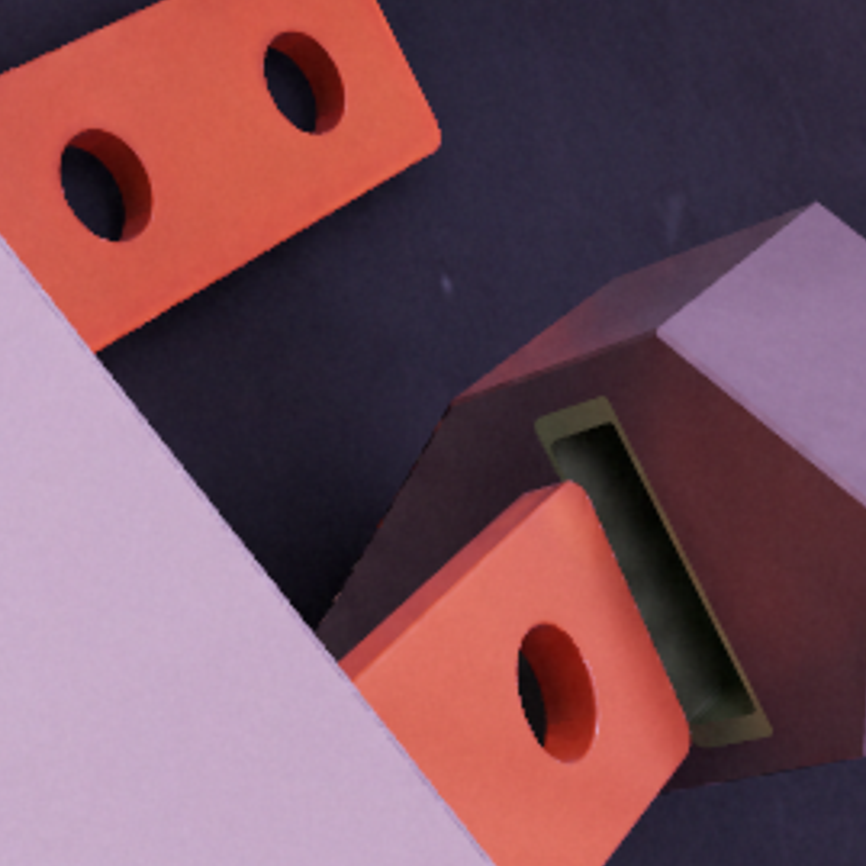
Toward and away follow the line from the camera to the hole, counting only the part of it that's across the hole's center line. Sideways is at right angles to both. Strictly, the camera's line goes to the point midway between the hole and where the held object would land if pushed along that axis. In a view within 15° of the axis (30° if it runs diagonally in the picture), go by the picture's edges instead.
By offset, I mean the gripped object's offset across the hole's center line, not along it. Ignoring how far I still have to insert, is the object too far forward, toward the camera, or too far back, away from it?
It's too far back.
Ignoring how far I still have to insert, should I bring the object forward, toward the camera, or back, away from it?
I should bring it forward.
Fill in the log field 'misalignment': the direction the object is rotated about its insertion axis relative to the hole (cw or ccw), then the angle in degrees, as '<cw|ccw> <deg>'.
cw 2.7
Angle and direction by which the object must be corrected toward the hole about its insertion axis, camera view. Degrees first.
2.7° counterclockwise
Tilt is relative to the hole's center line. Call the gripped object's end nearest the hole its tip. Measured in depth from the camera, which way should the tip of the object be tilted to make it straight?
Toward the camera
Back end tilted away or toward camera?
toward
